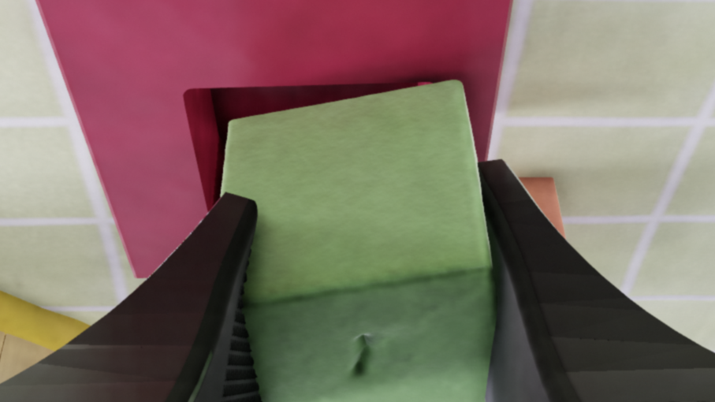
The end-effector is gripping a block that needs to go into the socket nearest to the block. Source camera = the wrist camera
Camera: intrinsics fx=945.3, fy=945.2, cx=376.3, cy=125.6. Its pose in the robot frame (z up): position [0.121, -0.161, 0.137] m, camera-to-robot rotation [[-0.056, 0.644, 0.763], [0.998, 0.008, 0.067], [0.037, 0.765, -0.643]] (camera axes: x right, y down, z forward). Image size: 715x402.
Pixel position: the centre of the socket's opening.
[313, 161]

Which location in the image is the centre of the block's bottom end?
[366, 176]

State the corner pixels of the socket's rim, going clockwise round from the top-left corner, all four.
[180, 87], [435, 82], [423, 223], [211, 228]

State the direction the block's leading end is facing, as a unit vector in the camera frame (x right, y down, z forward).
[-0.02, -0.70, 0.71]

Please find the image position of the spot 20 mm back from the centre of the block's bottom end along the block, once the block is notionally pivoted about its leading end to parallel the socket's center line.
[370, 287]

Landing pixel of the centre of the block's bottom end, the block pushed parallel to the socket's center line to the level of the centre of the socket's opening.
[365, 140]

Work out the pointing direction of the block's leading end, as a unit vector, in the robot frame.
[0.09, 0.02, -1.00]

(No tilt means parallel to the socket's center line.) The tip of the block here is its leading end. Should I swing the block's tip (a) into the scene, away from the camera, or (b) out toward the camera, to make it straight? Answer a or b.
b

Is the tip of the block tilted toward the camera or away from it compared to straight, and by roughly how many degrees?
Away from the camera, 5°

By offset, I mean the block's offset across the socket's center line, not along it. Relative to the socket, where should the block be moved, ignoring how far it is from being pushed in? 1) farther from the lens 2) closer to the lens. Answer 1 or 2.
1

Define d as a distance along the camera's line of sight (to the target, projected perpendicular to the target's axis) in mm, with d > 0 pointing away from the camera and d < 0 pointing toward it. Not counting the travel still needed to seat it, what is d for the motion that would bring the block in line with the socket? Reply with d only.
5

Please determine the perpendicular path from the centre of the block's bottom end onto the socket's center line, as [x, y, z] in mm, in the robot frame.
[5.8, -8.4, 0.0]

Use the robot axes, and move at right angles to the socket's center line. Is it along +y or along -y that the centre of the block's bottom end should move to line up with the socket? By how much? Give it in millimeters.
-y, 8 mm

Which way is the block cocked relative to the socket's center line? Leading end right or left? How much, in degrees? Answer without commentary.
right, 1 degree

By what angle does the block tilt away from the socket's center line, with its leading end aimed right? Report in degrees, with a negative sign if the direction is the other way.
1

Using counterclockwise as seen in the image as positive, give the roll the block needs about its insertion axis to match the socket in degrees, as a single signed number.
-12

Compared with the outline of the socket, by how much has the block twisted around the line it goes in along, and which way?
Anticlockwise, 12°.

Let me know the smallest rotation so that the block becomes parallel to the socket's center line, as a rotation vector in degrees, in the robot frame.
[-1, 5, 0]

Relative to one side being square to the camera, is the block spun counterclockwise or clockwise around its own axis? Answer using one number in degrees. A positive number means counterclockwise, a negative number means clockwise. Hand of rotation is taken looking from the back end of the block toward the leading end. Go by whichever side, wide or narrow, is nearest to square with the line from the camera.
11
